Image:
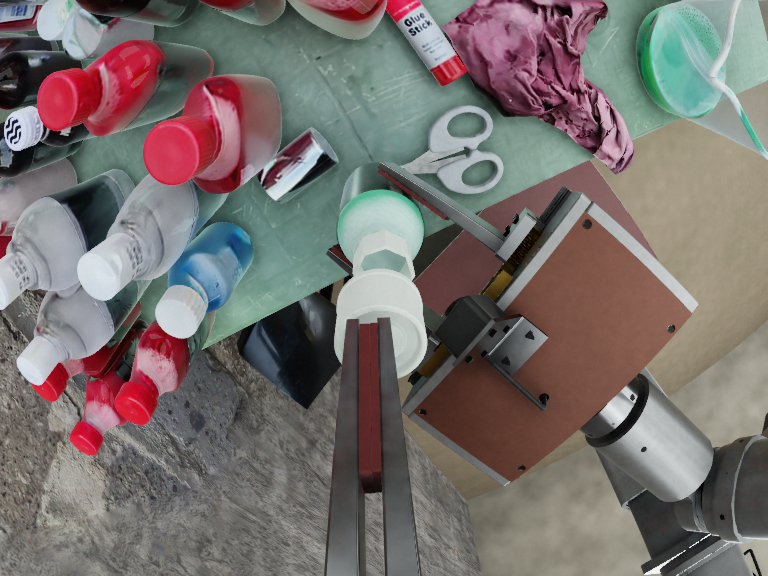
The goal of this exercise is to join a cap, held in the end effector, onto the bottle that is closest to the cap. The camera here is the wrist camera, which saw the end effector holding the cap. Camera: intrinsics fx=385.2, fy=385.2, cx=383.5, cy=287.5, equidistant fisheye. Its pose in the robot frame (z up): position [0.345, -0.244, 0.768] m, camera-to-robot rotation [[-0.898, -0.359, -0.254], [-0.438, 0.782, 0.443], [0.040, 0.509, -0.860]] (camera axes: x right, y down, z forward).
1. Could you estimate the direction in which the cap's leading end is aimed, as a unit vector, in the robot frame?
[-0.05, 0.06, -1.00]
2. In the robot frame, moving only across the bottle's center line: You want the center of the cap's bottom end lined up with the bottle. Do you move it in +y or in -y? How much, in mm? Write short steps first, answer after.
Move right ≈ 2.6 mm, along [-0.87, -0.49, 0.00]
Move away from the camera ≈ -1.8 mm, along [-0.49, 0.87, 0.00]
y: 2.6 × -0.49 + -1.8 × 0.87 = -2.8 mm
=> -y, 2.8 mm
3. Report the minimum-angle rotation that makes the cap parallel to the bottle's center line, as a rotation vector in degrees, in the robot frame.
[-3, -3, 0]
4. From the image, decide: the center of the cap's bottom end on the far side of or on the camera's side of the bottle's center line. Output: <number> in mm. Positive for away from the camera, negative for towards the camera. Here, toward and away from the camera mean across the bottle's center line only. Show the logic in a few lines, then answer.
Leading end at (379, 305), bottle at (384, 274)
Gap along the axis ≈ 20.7 mm
Pushed straight on, it lands at (378, 278)
Its miss has a component of 3.8 px away from the camera
Scale that way ≈ 2.12 px/mm
Offset = 3.8 / 2.12 = 1.8 mm
=> 1.8
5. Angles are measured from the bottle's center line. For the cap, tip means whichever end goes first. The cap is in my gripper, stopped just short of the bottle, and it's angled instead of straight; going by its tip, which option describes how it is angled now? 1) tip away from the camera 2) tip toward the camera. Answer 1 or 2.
1
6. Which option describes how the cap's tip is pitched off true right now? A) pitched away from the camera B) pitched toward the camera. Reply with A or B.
A
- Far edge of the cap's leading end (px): (382, 340)
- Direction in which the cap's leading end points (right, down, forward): [-0.02, -0.45, 0.89]
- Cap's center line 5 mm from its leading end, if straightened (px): (379, 313)
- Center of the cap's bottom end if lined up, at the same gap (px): (386, 301)
